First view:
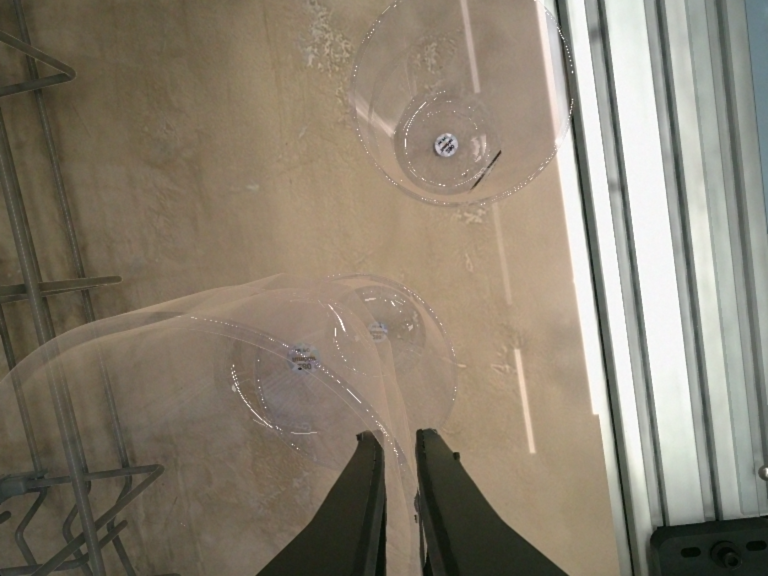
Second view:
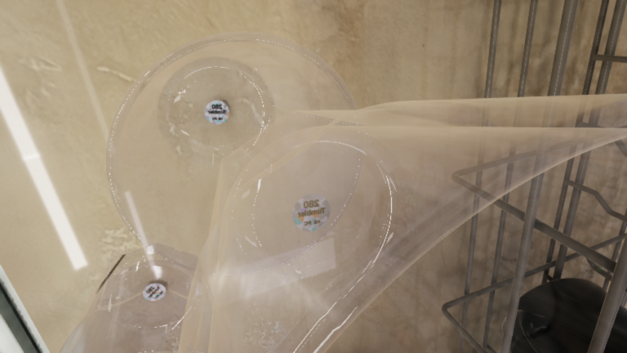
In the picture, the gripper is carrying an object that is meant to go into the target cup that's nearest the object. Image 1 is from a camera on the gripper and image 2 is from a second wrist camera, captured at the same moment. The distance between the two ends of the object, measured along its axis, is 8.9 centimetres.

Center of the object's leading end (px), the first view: (305, 355)

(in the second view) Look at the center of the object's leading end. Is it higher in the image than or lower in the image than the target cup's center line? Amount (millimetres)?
Lower, 11.9 mm

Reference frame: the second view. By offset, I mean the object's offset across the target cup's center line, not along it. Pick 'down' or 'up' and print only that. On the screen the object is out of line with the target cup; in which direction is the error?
down
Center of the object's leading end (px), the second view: (308, 209)
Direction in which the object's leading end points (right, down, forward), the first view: [0.05, -0.21, 0.98]
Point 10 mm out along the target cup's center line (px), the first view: (349, 383)
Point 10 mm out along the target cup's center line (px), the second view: (258, 180)

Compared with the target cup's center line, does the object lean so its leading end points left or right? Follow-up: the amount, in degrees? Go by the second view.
Right, 2°

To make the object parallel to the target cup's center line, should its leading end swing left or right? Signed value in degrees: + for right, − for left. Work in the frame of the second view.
-2
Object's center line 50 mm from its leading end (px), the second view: (386, 295)
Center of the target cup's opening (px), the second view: (251, 169)
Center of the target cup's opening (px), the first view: (353, 375)
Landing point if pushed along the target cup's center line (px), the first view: (313, 348)
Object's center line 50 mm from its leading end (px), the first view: (262, 425)

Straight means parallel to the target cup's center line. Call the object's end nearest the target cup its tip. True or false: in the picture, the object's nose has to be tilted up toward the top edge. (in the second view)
True

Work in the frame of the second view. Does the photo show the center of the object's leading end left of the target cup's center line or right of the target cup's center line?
Right

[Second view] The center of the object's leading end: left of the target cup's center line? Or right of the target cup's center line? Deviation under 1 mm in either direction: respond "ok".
Right
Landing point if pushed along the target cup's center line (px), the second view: (297, 195)

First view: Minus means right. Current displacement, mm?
16.2 mm

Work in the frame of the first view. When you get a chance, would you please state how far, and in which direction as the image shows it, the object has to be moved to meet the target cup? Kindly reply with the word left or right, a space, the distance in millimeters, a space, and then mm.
right 16.2 mm

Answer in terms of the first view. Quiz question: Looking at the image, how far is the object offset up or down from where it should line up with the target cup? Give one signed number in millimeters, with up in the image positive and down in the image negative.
+10.7 mm

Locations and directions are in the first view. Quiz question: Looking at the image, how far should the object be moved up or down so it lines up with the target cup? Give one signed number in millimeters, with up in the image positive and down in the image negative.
-10.7 mm

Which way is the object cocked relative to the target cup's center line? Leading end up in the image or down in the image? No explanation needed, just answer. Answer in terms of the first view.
Up

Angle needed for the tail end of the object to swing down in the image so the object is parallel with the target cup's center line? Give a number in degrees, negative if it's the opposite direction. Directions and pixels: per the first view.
-6
